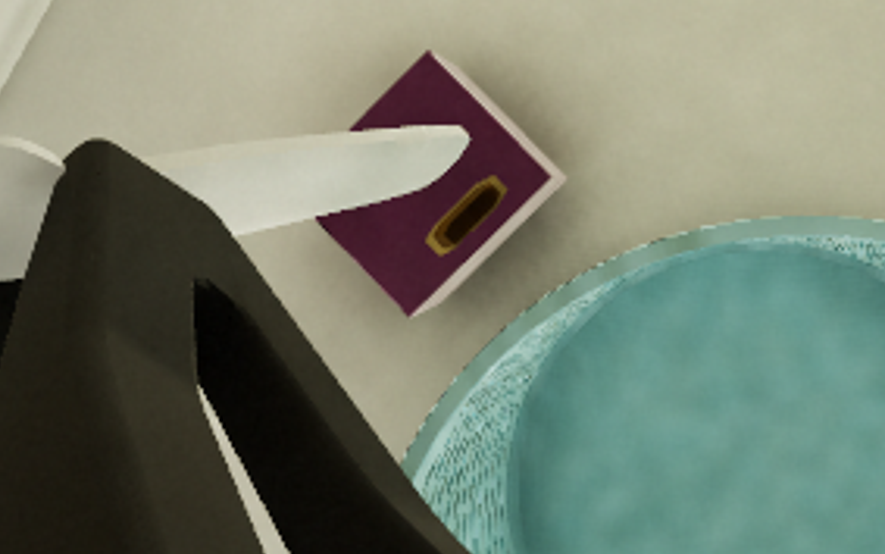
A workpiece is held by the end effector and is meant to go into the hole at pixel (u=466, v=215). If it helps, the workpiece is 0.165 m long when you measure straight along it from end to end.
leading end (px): [448, 156]
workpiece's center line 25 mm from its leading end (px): [371, 167]
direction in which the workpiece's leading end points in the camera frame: [0.40, -0.07, 0.92]
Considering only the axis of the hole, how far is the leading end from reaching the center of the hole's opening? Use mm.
Can't tell exactly from nearly end-on: roughly 22 to 48 mm. A side view would help.
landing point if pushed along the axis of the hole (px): [479, 160]
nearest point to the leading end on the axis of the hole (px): [433, 219]
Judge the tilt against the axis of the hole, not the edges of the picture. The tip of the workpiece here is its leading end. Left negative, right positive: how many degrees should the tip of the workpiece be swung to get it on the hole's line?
-13.0°
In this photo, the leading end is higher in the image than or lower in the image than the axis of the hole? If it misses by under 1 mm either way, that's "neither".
higher
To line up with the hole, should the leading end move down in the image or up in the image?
down
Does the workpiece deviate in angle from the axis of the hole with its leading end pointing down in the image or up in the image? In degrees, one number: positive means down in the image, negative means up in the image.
-3.9
